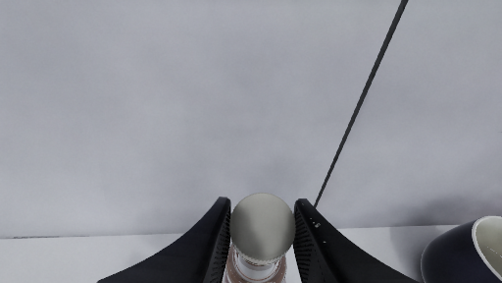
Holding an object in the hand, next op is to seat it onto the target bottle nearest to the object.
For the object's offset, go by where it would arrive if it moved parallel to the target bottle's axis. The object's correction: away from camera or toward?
Toward the camera.
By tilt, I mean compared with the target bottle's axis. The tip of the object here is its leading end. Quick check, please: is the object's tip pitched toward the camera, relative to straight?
No
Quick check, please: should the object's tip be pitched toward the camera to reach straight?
Yes
